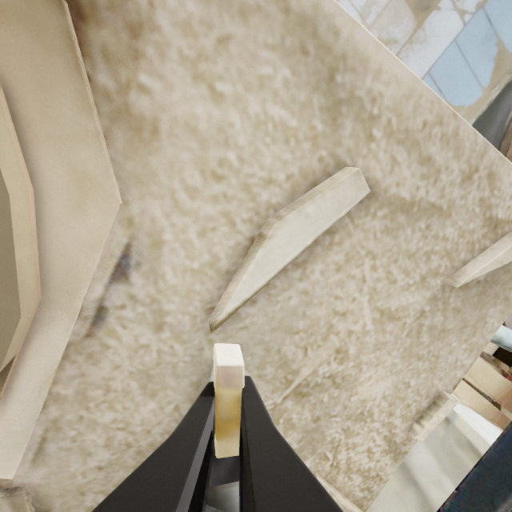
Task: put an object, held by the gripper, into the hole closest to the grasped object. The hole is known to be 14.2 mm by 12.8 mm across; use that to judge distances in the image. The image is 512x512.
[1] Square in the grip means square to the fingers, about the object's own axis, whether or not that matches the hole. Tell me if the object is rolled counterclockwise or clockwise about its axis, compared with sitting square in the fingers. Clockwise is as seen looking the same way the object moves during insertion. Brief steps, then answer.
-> Across its leading end, its midline runs from (214, 447) to (243, 442)
Square in the fingers, that would run from (214, 444) to (243, 445)
So it's rolled about 9° counterclockwise
Answer: Counterclockwise
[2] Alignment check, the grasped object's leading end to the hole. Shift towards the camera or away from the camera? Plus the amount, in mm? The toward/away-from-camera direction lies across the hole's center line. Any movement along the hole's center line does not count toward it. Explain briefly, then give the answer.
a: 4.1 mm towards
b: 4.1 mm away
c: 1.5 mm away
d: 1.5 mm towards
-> Leading end at (229, 444), hole at (228, 465)
Gap along the axis ≈ 5.2 mm
Pushed straight in, it lands at (229, 454)
Its miss has a component of 10.6 px away from the camera
Scale that way ≈ 2.59 px/mm
Offset = 10.6 / 2.59 = 4.1 mm
Answer: a
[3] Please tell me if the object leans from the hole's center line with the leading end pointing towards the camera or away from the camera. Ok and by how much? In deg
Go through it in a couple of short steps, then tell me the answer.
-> Leading end at (229, 444)
30 mm back along its center line: (229, 389)
If it were straight, that would be at (229, 382)
The difference has a component of 6.7 px towards the camera
At about 2.18 px/mm, that's 6.7 / 2.18 = 3.1 mm
Its tail end leans asin(3.1 / 30) = 6° that way, so its leading end points away from the camera
Answer: Away, 6 deg
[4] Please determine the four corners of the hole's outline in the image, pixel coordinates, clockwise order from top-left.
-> (208, 452), (243, 445), (249, 478), (210, 487)
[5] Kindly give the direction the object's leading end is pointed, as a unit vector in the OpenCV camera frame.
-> [-0.04, 0.91, 0.42]
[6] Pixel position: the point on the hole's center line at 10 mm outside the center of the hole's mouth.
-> (228, 445)
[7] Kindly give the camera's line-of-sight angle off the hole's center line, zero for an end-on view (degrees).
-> 35 deg
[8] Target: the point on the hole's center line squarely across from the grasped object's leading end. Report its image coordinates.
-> (228, 455)
